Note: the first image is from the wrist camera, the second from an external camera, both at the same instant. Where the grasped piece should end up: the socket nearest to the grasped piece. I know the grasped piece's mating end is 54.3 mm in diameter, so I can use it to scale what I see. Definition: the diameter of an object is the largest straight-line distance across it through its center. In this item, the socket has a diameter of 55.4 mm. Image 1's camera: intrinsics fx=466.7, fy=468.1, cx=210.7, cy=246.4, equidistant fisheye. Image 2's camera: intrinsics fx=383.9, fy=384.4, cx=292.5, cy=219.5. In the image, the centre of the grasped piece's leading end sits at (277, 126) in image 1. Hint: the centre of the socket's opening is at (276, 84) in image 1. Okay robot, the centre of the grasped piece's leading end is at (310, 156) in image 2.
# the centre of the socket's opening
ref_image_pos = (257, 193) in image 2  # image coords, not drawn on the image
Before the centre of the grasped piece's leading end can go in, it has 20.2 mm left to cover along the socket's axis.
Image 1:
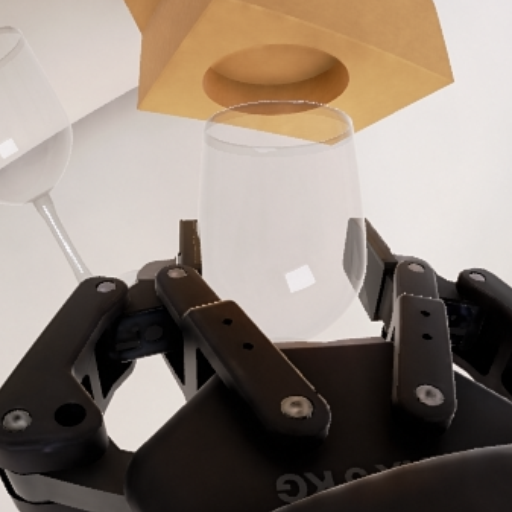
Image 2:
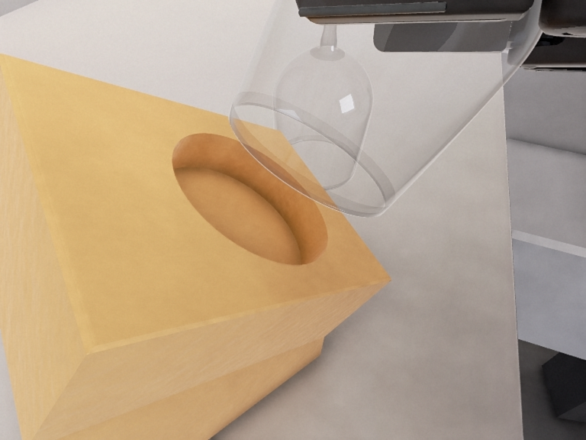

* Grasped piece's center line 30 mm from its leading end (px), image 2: (373, 60)
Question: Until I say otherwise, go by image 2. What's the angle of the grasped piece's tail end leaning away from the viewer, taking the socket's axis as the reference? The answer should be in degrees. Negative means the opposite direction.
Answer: +1
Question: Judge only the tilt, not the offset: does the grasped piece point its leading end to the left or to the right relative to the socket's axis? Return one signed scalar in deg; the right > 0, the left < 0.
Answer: +6
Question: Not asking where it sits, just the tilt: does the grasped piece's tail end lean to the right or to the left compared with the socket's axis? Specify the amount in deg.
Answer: Left, 6°
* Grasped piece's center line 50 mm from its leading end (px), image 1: (281, 271)
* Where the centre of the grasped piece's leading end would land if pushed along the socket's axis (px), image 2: (272, 204)
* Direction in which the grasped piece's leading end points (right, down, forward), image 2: [-0.50, 0.73, 0.47]
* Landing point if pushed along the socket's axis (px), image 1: (274, 76)
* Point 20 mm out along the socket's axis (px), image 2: (294, 144)
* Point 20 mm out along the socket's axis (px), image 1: (279, 132)
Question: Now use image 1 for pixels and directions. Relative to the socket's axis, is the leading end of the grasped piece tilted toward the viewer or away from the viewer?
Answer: Toward
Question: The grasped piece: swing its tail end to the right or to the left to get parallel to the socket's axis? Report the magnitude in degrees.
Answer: Right, 1°
